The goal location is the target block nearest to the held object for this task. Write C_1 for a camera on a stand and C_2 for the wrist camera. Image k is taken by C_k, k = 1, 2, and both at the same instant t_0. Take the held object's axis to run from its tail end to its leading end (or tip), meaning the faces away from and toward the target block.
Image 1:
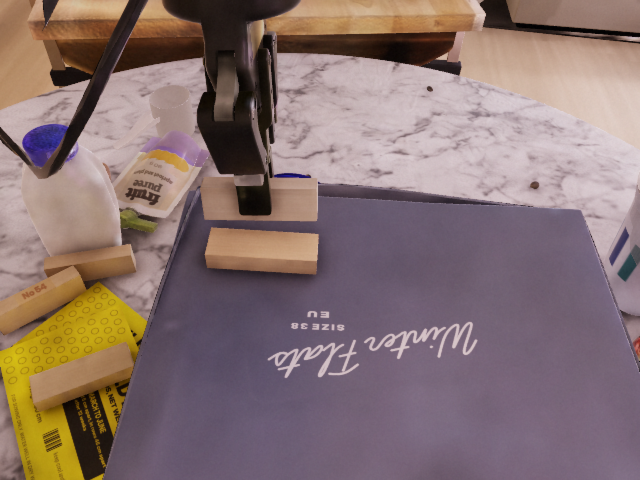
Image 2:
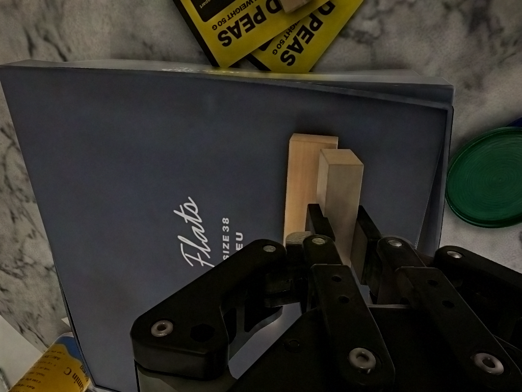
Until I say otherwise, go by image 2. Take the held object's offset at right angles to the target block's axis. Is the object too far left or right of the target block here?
right
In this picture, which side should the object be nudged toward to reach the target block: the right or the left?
It should be nudged toward the left.
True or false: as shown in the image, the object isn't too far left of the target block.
True
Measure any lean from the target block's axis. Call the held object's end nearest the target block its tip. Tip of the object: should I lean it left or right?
Right.
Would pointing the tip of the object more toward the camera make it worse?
No
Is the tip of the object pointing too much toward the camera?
No
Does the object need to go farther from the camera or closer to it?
Farther from the camera, by 2 mm.
